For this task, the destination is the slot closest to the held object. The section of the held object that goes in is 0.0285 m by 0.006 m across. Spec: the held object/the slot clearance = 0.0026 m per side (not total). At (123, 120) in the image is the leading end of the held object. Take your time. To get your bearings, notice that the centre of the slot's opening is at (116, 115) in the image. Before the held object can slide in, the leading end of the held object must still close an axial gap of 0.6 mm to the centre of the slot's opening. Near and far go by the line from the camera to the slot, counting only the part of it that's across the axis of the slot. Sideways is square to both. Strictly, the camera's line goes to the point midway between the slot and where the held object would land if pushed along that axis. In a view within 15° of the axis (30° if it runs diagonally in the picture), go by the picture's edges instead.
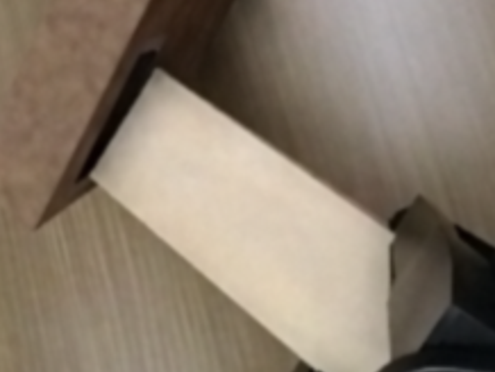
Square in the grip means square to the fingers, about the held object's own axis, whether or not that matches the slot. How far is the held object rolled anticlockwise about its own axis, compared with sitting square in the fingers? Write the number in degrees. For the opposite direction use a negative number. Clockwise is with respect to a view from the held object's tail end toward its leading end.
-16

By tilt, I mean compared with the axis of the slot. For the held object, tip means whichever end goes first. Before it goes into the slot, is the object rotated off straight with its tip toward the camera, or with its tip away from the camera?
It's rotated with its tip away from the camera.

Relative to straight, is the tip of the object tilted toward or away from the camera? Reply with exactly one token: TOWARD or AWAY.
AWAY

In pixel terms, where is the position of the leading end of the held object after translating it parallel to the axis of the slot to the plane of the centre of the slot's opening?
(121, 118)

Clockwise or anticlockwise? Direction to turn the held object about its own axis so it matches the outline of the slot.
anticlockwise

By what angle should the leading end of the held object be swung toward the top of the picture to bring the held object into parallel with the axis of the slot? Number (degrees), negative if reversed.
-2

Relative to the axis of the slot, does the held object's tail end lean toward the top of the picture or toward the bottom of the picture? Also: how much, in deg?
2° down
